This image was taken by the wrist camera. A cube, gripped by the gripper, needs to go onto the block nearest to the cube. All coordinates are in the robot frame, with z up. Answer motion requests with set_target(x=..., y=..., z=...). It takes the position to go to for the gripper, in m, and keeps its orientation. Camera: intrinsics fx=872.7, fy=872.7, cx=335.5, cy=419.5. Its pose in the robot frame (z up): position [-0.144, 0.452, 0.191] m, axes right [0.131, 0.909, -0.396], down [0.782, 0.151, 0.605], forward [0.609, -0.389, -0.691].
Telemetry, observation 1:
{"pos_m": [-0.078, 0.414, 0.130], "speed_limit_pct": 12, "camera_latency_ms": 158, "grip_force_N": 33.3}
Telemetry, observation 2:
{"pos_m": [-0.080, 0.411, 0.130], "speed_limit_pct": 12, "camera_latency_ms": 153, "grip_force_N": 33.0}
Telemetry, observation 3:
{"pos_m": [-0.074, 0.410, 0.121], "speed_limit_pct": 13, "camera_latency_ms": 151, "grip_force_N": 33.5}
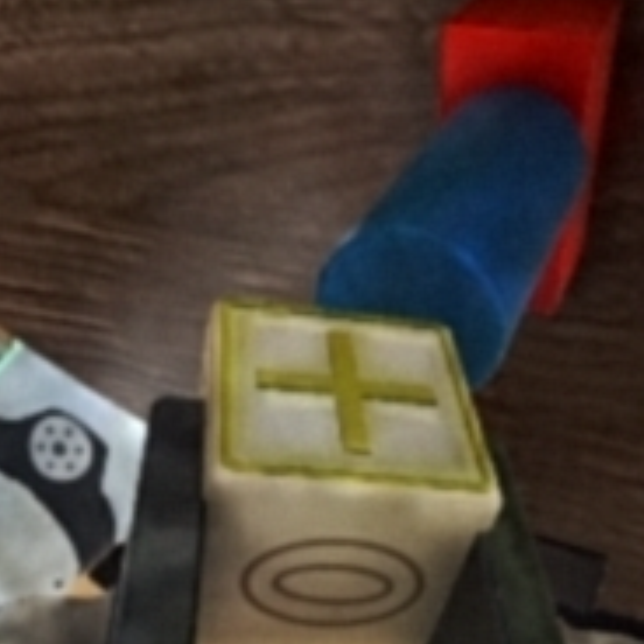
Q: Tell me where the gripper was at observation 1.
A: [-0.078, 0.414, 0.130]

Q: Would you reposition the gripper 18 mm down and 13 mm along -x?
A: set_target(x=-0.087, y=0.410, z=0.103)
